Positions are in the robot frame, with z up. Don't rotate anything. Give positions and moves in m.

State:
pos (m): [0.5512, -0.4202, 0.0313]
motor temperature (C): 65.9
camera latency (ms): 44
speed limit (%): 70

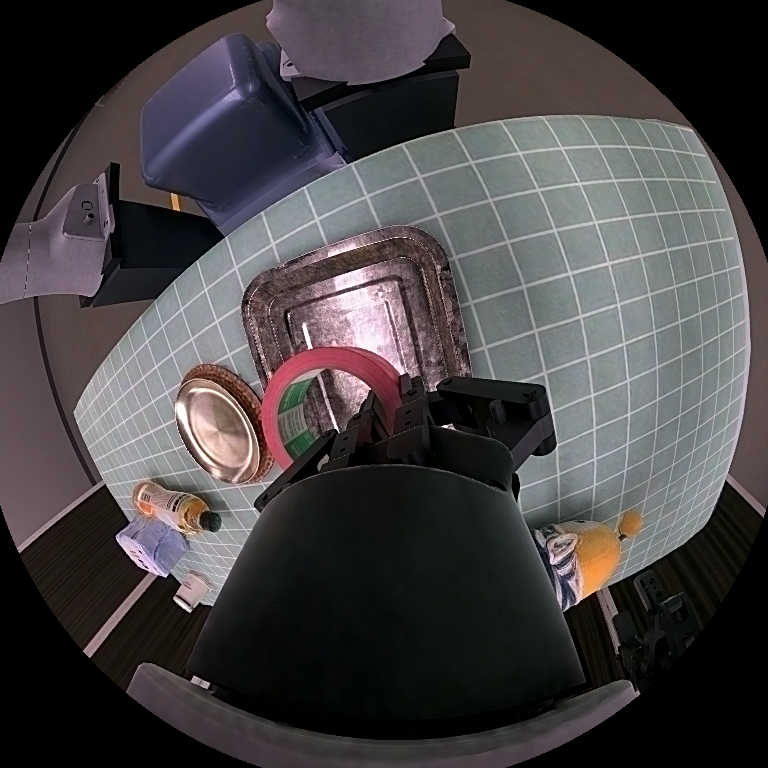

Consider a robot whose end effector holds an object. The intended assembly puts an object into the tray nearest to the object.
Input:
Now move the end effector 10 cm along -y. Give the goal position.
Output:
[0.5512, -0.5202, 0.0313]
